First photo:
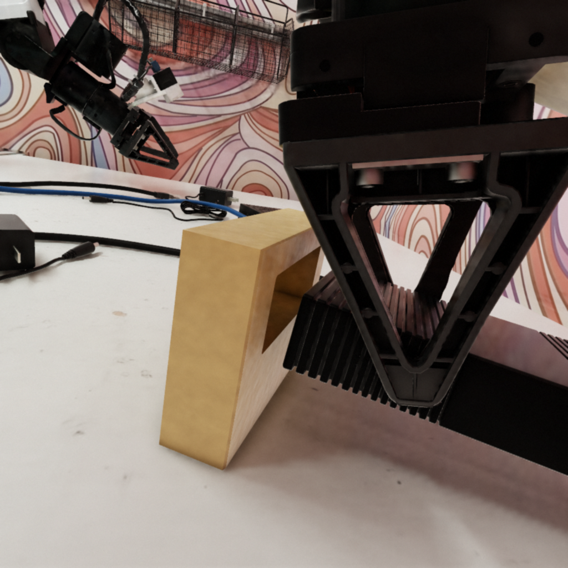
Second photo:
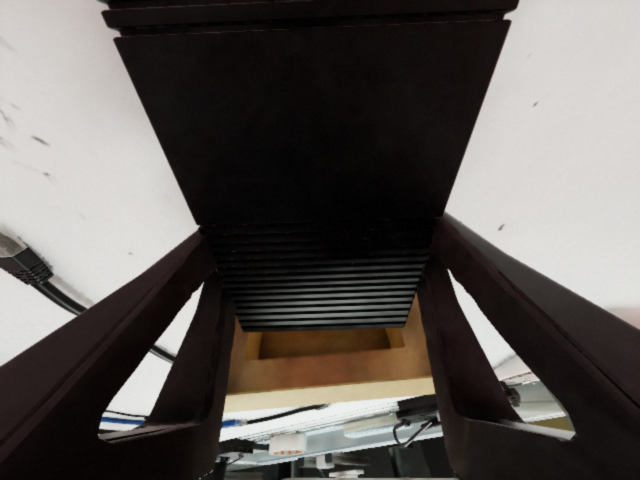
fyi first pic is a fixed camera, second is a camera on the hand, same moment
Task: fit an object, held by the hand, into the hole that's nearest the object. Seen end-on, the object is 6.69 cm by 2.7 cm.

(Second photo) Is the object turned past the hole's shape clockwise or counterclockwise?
clockwise

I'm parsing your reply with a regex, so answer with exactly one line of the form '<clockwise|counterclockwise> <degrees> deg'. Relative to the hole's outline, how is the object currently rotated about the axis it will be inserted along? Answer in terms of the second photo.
clockwise 3 deg

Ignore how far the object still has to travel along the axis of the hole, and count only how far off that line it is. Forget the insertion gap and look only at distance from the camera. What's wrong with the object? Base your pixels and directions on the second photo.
Too far from the camera.

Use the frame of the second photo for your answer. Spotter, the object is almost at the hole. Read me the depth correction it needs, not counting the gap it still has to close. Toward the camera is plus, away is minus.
+4.5 mm

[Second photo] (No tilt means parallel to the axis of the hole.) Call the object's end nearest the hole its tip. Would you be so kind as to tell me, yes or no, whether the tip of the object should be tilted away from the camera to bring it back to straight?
Yes

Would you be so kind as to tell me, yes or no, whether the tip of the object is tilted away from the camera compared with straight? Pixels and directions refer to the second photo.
No

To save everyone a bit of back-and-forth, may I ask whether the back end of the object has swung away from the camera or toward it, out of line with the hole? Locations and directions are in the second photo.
Away
